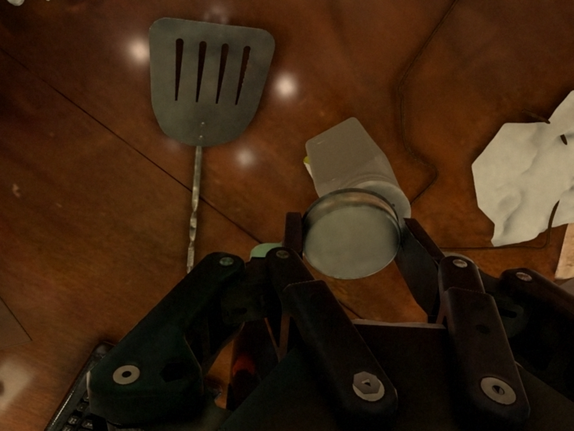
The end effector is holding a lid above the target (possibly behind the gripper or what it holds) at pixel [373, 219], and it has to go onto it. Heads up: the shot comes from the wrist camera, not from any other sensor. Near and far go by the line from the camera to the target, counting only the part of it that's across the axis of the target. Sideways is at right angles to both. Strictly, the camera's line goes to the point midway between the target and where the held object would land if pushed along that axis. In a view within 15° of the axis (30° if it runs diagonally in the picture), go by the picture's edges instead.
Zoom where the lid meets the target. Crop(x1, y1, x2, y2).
crop(250, 120, 470, 340)
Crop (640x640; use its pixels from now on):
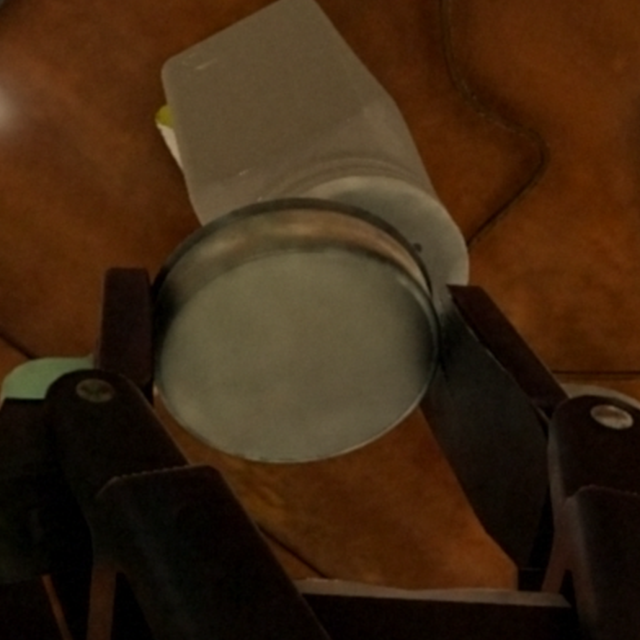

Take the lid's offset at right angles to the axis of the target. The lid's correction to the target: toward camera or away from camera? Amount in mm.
Away from camera, 11.9 mm.

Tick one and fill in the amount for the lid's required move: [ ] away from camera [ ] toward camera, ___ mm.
Away from camera, 11.9 mm

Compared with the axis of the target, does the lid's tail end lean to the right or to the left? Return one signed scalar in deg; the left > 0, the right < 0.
7

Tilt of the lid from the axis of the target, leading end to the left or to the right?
right

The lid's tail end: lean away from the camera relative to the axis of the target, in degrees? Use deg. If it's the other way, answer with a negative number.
5

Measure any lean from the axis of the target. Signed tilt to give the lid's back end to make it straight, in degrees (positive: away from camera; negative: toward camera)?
-5°

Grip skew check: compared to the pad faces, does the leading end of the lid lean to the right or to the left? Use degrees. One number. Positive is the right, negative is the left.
0

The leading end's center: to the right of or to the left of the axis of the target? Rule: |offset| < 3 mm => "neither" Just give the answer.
left

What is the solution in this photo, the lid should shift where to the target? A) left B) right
B

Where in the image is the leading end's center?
(286, 317)

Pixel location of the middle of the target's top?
(359, 290)

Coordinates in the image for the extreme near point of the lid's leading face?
(233, 207)

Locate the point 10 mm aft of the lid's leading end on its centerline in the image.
(294, 358)

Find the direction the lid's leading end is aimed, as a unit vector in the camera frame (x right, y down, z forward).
[0.02, -0.59, 0.81]

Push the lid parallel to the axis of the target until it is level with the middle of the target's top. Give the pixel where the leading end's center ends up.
(267, 265)

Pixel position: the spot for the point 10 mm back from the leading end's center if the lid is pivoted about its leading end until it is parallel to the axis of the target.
(299, 351)

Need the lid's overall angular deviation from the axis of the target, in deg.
8
